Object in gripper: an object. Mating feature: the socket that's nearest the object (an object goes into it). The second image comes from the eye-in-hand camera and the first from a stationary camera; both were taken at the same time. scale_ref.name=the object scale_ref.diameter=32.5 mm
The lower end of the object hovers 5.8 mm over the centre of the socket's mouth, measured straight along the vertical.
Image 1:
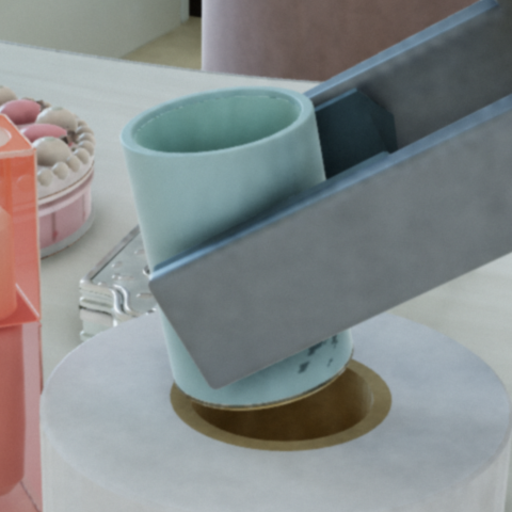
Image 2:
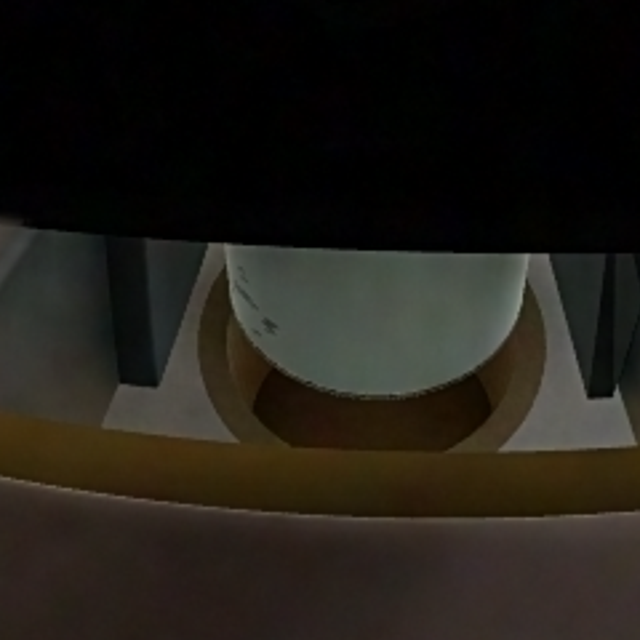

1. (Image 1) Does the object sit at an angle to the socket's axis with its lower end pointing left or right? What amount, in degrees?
right, 11°

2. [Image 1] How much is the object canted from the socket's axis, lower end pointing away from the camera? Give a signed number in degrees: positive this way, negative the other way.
1
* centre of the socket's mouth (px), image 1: [282, 394]
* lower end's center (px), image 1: [265, 366]
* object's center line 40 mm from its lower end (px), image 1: [225, 161]
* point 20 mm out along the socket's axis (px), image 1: [285, 295]
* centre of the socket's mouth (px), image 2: [371, 336]
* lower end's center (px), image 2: [376, 289]
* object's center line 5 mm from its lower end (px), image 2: [376, 261]
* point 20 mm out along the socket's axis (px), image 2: [371, 248]
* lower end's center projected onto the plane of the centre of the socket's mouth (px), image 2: [376, 313]
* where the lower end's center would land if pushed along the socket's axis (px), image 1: [264, 394]
